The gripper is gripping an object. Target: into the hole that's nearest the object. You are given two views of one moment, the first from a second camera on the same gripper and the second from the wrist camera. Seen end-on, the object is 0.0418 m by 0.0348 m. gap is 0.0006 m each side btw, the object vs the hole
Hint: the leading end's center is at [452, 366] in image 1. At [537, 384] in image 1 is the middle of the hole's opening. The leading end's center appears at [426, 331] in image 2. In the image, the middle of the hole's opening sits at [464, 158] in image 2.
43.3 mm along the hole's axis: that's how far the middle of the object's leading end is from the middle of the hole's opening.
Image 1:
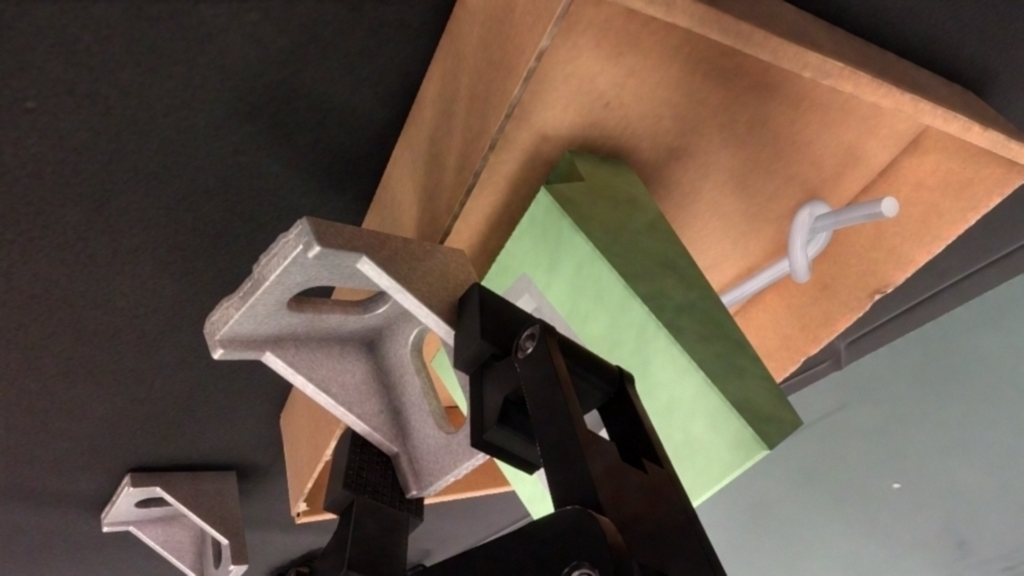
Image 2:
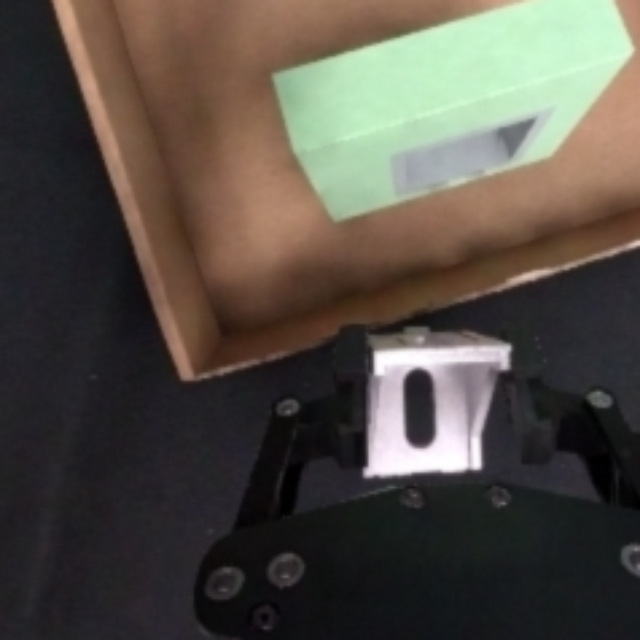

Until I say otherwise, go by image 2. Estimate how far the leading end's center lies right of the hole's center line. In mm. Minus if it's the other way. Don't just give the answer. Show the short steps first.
Leading end at [426, 331], hole at [464, 158]
Gap along the axis ≈ 43.3 mm
Pushed straight in, it lands at [381, 185]
Its miss has a component of 87.4 px left
Scale that way ≈ 3.45 px/mm
Offset = 87.4 / 3.45 = 25.3 mm
Final answer: -25.3
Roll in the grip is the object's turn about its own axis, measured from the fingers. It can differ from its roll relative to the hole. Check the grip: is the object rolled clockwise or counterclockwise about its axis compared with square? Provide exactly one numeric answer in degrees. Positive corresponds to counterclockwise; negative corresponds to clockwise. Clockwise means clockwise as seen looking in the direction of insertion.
-9
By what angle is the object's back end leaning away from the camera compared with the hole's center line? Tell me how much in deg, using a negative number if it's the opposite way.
4
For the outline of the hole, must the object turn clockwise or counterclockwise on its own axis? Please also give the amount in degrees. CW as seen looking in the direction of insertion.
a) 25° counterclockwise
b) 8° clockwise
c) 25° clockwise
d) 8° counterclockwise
d
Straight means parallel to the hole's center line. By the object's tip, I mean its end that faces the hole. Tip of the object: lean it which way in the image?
Left
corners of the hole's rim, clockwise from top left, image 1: [523, 285], [621, 411], [551, 480], [469, 362]
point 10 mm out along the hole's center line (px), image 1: [512, 394]
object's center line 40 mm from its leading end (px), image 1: [284, 370]
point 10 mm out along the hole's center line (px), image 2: [475, 190]
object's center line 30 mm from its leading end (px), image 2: [430, 444]
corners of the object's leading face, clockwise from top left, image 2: [402, 327], [428, 326], [455, 336], [424, 337]
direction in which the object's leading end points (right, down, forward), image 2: [-0.03, -0.99, 0.12]
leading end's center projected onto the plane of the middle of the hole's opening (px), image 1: [580, 323]
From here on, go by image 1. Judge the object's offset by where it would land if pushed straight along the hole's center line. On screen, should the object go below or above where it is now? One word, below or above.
below
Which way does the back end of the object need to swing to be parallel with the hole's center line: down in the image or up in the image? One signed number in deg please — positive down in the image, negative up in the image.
11
